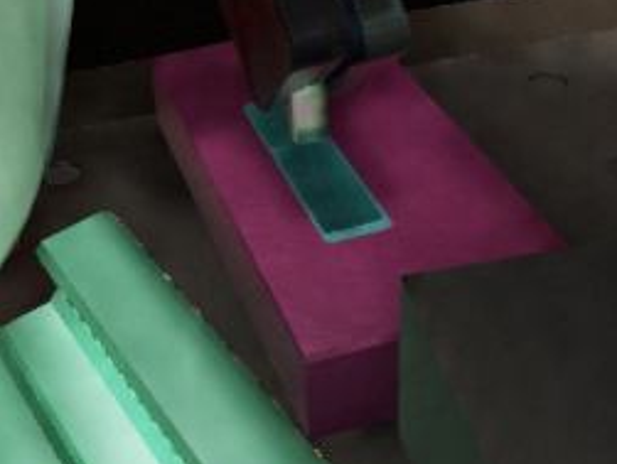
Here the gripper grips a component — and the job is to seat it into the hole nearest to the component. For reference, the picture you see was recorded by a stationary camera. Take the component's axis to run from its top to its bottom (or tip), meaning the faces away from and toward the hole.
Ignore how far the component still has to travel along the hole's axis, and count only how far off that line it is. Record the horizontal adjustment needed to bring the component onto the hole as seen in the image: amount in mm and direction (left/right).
1.0 mm right

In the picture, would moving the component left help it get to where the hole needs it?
No

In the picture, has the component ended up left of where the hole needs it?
Yes

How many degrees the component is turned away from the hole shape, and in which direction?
12.3° clockwise

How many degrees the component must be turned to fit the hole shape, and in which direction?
12.3° counterclockwise

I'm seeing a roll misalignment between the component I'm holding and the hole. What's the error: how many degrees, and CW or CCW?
12.3° CW

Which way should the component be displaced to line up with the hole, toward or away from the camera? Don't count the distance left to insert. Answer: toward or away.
toward

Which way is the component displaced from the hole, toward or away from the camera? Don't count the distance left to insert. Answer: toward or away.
away

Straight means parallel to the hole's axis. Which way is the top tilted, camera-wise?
Away from the camera.
